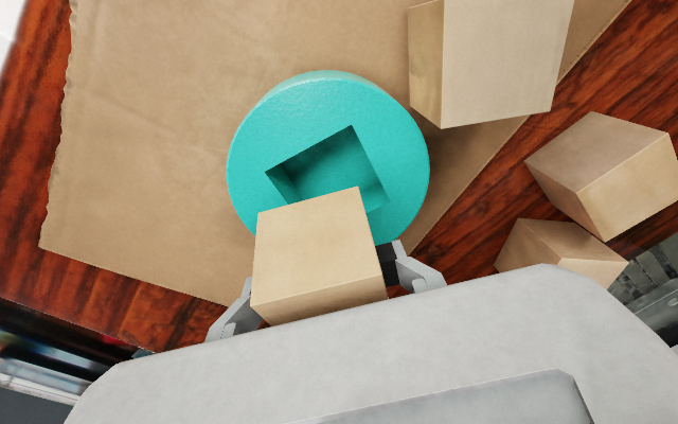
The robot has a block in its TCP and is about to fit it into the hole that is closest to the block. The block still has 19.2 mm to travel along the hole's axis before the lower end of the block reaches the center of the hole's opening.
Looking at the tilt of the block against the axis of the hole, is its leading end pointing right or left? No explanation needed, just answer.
Left
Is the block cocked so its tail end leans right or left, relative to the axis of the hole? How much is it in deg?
4 degrees right
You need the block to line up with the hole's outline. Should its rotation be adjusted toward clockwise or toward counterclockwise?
It should be adjusted toward counterclockwise.
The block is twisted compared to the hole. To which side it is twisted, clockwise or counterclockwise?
Clockwise
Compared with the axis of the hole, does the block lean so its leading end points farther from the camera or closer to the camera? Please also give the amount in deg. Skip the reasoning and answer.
15 degrees closer
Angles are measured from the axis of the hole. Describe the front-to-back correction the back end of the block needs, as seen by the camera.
Leaning toward the camera
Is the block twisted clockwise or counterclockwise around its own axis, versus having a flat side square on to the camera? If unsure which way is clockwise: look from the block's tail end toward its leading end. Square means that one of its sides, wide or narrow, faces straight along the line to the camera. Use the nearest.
Counterclockwise
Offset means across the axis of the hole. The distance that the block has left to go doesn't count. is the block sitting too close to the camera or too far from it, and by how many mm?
too far from the camera, 20.6 mm
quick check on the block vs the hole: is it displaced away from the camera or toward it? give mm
away from the camera, 20.6 mm
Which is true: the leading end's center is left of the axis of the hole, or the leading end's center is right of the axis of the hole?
Left
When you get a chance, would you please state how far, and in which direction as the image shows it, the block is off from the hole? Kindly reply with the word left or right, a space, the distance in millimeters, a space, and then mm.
left 7.2 mm
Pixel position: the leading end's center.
(321, 229)
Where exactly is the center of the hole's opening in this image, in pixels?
(330, 187)
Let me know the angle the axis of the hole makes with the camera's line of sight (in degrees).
27
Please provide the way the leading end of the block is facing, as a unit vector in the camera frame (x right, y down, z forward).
[-0.13, -0.71, 0.69]
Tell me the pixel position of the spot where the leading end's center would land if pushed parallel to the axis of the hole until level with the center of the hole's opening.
(320, 214)
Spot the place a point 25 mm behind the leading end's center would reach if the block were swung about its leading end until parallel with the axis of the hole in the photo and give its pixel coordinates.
(321, 255)
